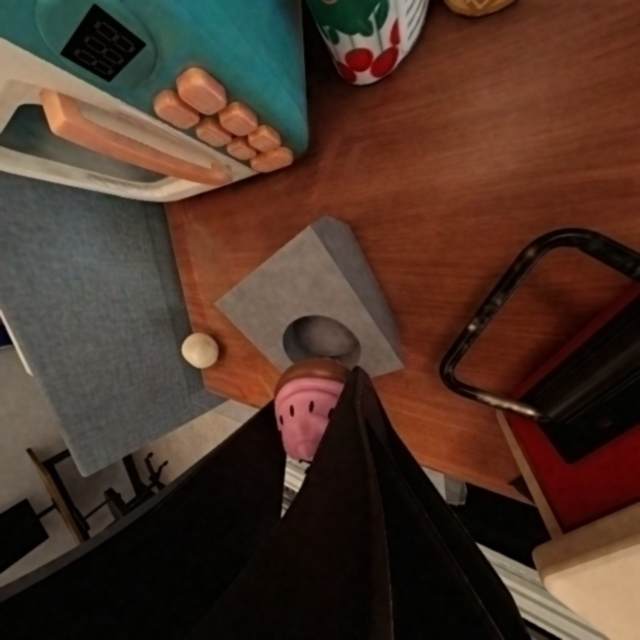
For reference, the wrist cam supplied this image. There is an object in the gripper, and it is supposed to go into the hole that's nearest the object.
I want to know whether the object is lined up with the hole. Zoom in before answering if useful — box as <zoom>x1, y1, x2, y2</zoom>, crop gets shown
<zoom>190, 190, 490, 490</zoom>
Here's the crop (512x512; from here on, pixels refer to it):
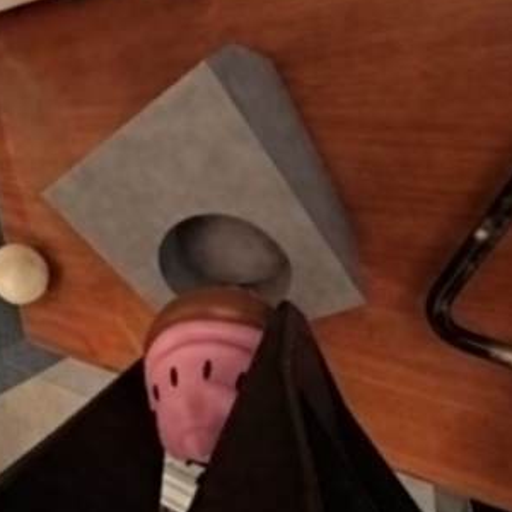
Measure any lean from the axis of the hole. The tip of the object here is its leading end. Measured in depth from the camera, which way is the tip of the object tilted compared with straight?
Away from the camera
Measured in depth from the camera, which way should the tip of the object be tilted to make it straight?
Toward the camera
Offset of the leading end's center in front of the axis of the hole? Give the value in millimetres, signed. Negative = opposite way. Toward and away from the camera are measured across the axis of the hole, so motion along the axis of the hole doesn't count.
-6.2
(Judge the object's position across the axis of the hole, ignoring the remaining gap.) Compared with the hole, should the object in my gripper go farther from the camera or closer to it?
It should go closer to the camera.
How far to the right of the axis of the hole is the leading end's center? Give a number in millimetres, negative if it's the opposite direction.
+9.1
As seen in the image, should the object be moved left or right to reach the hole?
Left
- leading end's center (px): (235, 314)
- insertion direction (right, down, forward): [0.21, -0.54, 0.82]
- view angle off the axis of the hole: 42.9°
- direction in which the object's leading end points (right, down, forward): [0.18, -0.39, 0.90]
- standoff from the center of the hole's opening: 13.5 mm
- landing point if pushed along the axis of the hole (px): (241, 289)
